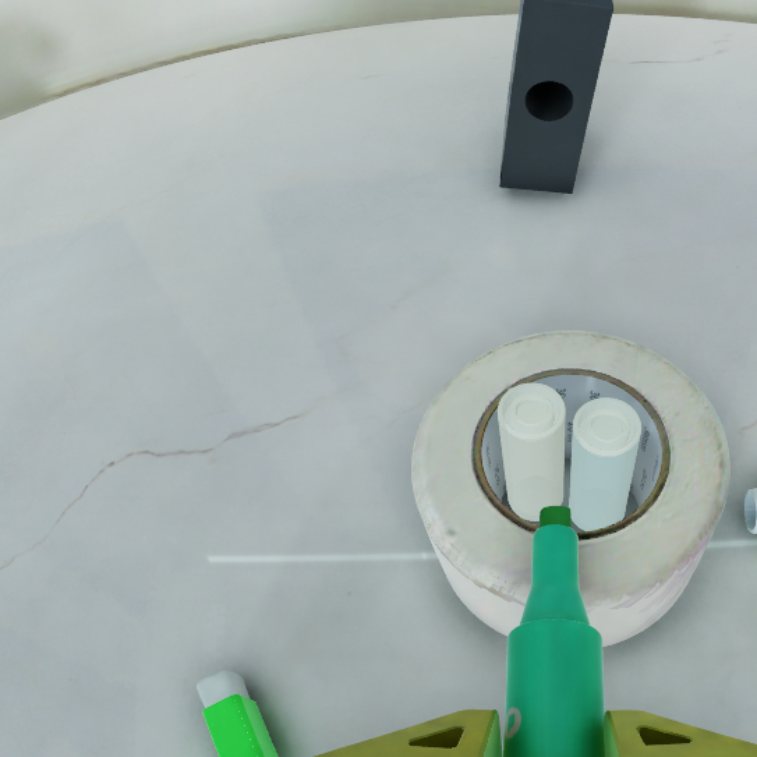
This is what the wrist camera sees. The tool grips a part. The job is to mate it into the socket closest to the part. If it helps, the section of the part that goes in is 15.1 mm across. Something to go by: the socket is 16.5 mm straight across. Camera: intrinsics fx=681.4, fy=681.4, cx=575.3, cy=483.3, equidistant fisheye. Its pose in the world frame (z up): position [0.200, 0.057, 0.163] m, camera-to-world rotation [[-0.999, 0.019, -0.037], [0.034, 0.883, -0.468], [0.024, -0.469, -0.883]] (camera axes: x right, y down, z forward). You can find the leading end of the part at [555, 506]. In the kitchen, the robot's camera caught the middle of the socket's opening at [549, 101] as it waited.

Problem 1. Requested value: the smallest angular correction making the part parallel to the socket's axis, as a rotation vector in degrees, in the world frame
[-10, 0, 1]

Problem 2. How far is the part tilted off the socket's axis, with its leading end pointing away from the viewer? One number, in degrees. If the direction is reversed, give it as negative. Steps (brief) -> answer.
If it were straight, the part would be seen about 64° from end-on
It's seen about 54° from end-on
Its back end leans 64 - 54 = 10° toward the viewer, so its leading end points away from the viewer
Final answer: 10

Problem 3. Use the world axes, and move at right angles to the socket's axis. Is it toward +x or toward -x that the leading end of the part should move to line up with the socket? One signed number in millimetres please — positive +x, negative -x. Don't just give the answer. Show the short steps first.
Move to the right ≈ 0.1 mm, along [-1.00, 0.00, 0.01]
Move away from the viewer ≈ 11.1 mm, along [-0.01, 0.00, -1.00]
x: 0.1 × -1.0 + 11.1 × -0.01 = -0.2 mm
Final answer: -0.2

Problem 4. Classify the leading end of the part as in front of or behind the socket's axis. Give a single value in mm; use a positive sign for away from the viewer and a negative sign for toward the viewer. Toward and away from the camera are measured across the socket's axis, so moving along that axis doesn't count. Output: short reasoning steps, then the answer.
Leading end at [555, 506], socket at [549, 101]
Gap along the axis ≈ 157.1 mm
Pushed straight in, it lands at [548, 73]
Its miss has a component of 27.5 px toward the viewer
Scale that way ≈ 2.48 px/mm
Offset = 27.5 / 2.48 = 11.1 mm
Final answer: -11.1
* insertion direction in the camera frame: [-0.03, -0.88, 0.47]
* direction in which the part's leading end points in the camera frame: [-0.01, -0.79, 0.62]
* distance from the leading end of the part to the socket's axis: 11.1 mm
